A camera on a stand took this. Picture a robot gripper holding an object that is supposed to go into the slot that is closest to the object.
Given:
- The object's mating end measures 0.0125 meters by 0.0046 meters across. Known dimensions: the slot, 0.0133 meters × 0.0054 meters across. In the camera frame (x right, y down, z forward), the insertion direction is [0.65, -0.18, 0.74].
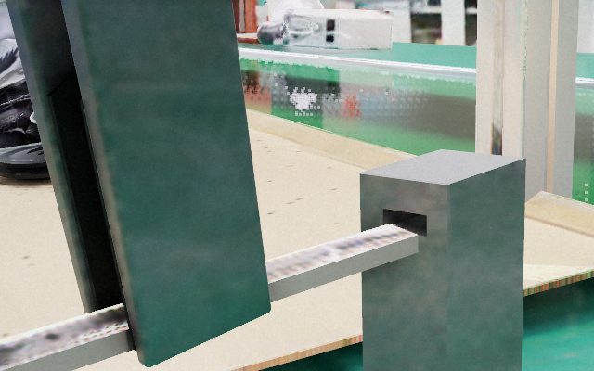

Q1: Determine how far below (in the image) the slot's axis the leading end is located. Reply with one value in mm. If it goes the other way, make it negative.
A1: +4
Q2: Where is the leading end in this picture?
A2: (405, 237)
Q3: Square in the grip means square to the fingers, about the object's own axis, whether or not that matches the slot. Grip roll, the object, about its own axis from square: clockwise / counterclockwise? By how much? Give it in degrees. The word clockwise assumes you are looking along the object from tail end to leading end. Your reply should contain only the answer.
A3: 0°
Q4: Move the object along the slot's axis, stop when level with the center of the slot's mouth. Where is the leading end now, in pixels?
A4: (411, 234)
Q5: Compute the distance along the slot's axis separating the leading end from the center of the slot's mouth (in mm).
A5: 3 mm
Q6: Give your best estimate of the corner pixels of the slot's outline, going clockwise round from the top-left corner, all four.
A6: (382, 208), (426, 215), (426, 236), (382, 228)
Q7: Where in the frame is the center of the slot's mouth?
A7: (404, 222)
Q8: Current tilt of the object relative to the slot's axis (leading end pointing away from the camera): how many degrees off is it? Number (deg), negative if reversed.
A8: -13
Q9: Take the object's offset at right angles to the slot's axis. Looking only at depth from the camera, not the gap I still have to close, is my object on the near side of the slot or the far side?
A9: It's on the near side.
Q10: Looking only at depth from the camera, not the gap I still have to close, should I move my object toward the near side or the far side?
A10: Toward the far side.
